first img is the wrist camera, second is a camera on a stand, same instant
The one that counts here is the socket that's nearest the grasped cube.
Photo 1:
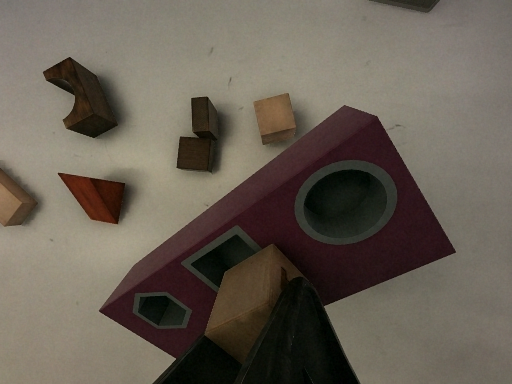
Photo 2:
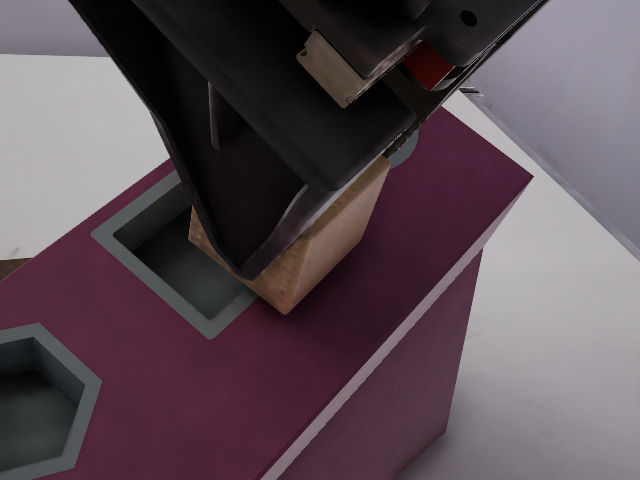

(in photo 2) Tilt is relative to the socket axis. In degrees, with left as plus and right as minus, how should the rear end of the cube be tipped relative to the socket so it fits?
-3°
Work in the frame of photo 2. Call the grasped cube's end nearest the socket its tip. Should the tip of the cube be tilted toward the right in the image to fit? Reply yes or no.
no
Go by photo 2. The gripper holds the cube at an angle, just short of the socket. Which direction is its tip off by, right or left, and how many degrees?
Right, 3 degrees
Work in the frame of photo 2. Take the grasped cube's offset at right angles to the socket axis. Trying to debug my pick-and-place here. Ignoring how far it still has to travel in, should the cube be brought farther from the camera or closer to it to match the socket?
Closer
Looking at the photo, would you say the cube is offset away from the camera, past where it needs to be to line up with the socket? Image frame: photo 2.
Yes
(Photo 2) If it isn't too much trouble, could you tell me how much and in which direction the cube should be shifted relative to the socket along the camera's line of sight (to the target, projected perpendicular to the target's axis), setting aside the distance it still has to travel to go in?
4 mm toward the camera
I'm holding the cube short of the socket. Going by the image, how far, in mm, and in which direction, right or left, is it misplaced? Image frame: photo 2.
16 mm, right
